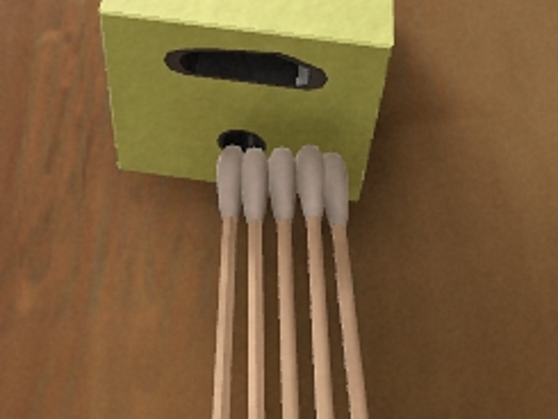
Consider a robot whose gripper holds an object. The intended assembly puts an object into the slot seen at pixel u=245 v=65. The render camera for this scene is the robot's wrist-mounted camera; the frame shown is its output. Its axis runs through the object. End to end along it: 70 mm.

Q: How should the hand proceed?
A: Tilt the object's rear end 6 deg left and 10 deg farther from the camera, pivoting on its leading end. Shift the object 7.2 mm left and 12.7 mm closer to the camera. Then guide it straight in.
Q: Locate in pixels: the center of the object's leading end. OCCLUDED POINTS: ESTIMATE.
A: (281,147)
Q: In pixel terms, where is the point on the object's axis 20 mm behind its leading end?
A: (284,259)
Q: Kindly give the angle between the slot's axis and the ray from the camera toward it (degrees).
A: 53
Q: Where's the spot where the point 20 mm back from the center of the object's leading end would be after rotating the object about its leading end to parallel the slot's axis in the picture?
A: (268,271)
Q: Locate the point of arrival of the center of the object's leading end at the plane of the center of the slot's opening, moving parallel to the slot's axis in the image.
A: (284,119)
